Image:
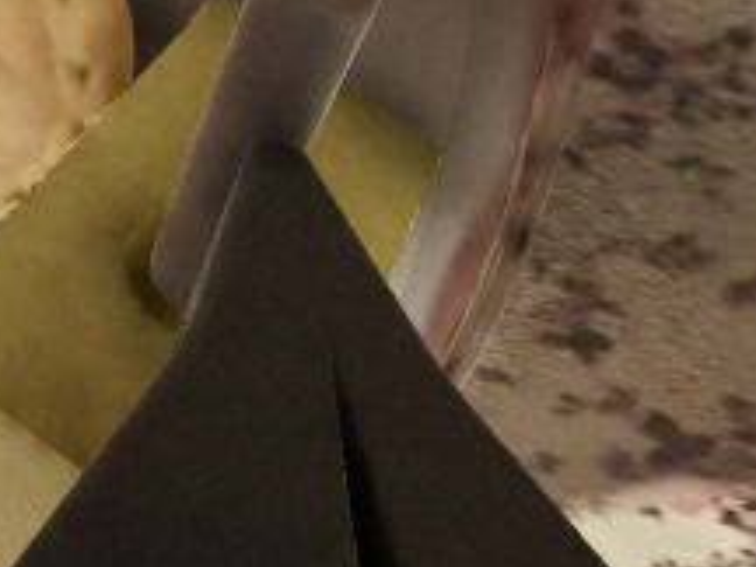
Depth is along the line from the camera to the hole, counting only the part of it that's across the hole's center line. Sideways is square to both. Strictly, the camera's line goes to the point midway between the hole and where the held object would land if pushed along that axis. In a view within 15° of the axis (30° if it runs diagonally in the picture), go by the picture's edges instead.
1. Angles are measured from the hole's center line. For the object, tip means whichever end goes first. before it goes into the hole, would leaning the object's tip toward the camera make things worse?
no
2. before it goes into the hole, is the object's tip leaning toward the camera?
no
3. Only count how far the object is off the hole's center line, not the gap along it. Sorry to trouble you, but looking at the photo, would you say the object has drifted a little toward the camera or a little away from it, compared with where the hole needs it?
toward
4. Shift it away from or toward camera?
Away
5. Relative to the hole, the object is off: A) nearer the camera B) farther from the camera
A
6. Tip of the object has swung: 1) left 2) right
2
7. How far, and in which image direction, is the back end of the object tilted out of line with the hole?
8° to the left
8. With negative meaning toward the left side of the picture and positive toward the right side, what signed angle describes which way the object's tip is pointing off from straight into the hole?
+8°
